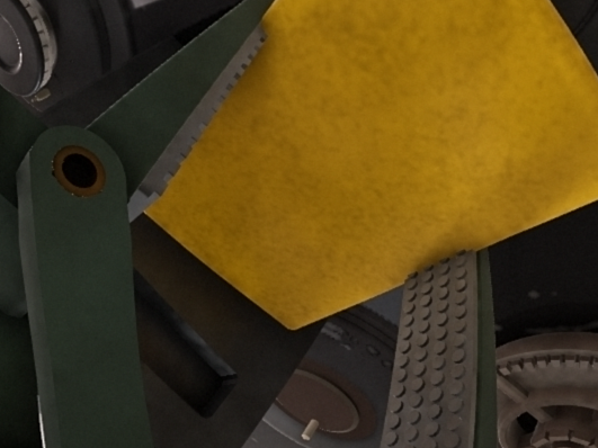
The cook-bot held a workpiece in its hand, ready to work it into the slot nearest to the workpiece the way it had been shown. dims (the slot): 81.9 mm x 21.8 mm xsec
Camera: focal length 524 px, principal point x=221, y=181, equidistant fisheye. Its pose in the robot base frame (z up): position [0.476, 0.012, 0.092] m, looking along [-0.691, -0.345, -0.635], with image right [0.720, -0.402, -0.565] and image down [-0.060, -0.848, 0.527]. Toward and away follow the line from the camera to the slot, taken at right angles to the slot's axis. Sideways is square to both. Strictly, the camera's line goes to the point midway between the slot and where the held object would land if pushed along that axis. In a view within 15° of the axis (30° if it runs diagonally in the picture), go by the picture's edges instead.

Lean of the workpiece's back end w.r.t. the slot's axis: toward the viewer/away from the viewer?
away

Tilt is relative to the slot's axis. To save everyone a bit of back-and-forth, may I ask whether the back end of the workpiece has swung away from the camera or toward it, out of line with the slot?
Away

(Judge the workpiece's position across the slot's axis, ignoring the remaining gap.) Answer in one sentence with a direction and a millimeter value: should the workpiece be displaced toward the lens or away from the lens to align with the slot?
It should be displaced 23.2 mm toward the lens.

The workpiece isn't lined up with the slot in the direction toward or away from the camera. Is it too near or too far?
Too far

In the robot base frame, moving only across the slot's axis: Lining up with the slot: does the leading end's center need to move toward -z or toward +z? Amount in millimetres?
25.0 mm +z

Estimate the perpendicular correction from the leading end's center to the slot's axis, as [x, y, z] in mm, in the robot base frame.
[2.0, -4.4, 25.0]

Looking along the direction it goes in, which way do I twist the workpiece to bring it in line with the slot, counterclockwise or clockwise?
Twist it 12° clockwise.

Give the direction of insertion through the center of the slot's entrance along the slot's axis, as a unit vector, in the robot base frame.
[-0.91, -0.41, 0.00]

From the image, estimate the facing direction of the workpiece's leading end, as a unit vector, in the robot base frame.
[-0.92, -0.36, 0.14]
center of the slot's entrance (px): x=141, y=317
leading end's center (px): x=211, y=239
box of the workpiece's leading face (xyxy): [98, 138, 304, 334]
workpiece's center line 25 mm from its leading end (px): x=262, y=208
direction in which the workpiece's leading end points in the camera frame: [-0.59, 0.44, 0.68]
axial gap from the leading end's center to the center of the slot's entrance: 25.1 mm
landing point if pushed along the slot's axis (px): x=178, y=261
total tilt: 8°
